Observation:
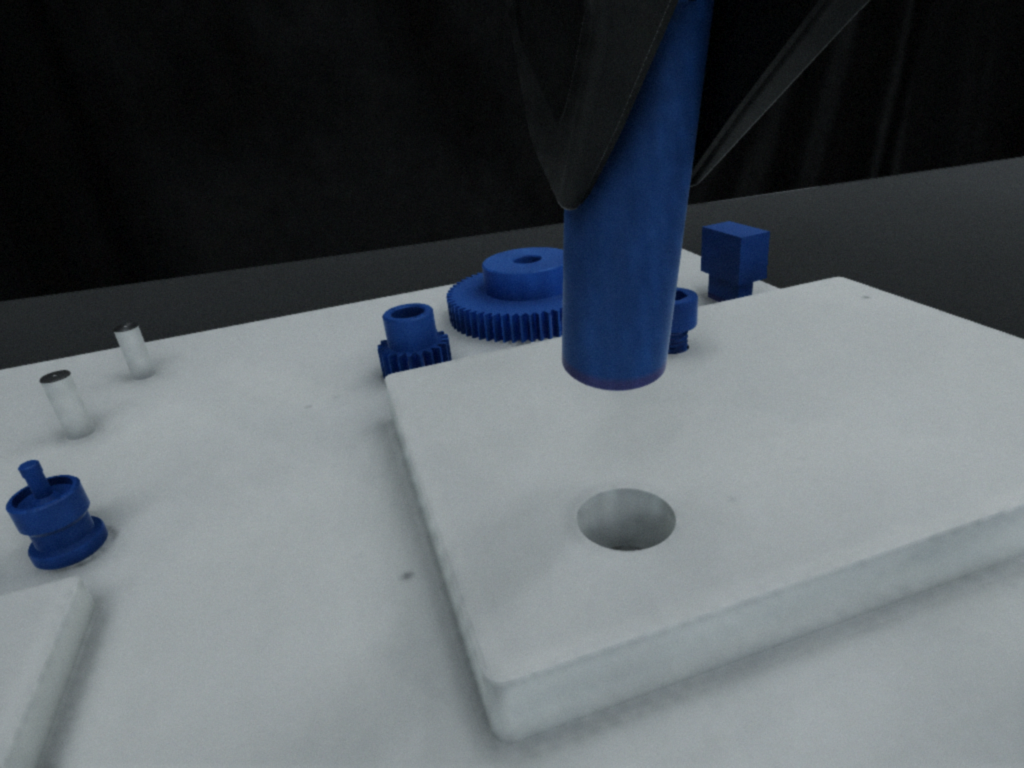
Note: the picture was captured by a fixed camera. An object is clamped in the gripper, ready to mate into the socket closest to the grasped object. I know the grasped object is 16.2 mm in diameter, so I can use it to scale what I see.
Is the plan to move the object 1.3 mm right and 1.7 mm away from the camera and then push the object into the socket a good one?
Not yet. That move goes the wrong way. Tilt the object's rear end 5° left and 9° away from the camera, pivoting on its lower end. Move the object 1.3 mm right and 1.7 mm toward the camera. Then push it straight in.

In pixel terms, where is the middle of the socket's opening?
(625, 517)

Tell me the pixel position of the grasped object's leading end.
(613, 362)

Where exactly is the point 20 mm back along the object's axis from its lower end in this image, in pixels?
(621, 242)

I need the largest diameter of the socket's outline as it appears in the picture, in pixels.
98

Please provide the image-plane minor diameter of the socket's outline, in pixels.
61

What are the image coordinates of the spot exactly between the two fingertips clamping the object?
(609, 162)

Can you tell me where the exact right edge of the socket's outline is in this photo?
(675, 517)

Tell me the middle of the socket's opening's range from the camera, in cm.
11.6 cm

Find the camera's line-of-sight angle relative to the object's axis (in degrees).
56

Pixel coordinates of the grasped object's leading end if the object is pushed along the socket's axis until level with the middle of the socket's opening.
(618, 510)
